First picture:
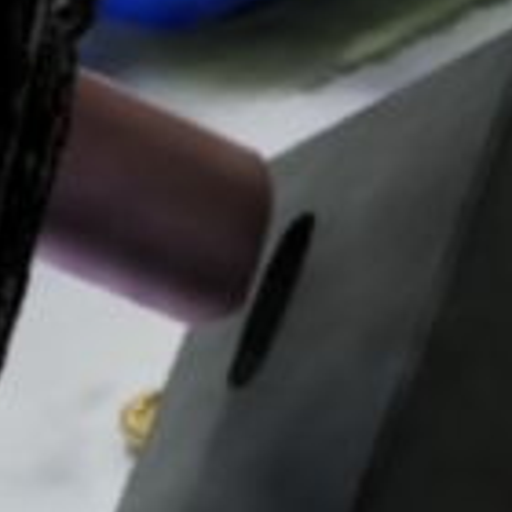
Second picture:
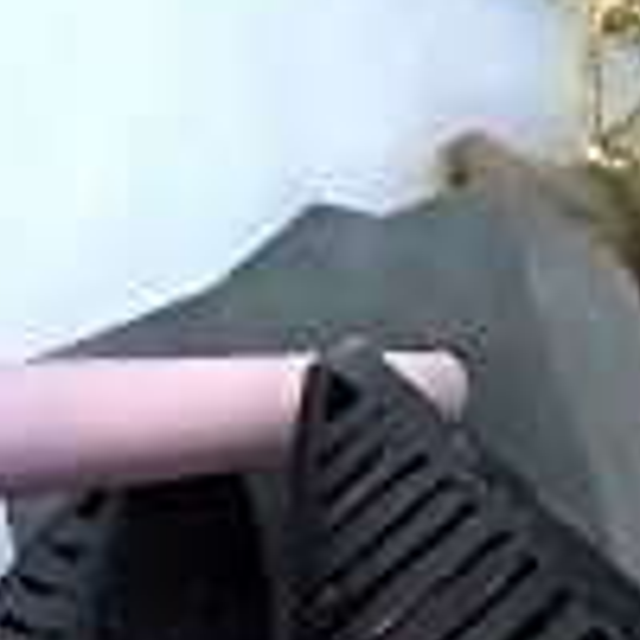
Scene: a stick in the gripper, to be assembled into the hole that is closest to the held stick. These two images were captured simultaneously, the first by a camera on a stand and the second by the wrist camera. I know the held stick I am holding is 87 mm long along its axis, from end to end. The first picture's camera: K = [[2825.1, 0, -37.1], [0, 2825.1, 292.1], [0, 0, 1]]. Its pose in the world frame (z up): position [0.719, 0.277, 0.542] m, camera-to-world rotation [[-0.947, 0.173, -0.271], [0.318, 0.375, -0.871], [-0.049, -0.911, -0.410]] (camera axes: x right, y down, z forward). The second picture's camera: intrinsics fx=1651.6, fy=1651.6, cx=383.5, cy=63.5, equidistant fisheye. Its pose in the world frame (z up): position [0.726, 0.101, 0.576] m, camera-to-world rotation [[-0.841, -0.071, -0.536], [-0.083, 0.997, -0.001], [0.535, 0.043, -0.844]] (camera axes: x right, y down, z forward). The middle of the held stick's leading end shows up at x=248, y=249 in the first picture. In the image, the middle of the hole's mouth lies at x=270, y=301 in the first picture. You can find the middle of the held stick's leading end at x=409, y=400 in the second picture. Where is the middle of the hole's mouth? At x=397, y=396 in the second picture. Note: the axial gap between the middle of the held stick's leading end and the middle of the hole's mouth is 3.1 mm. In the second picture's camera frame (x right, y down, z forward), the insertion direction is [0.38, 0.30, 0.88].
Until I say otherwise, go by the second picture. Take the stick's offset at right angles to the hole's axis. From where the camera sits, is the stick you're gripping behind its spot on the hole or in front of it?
In front
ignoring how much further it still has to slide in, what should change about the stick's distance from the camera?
make it farther
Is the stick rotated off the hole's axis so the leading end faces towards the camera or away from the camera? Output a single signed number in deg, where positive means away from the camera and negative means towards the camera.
0
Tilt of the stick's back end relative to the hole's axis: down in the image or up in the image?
Down
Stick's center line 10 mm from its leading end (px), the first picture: x=114, y=188
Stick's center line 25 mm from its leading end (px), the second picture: x=251, y=416
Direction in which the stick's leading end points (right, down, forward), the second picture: [0.43, 0.14, 0.89]
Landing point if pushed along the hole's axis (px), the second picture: x=423, y=405
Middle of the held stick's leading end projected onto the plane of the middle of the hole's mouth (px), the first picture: x=290, y=270
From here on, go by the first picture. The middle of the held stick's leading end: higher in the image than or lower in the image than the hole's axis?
Higher
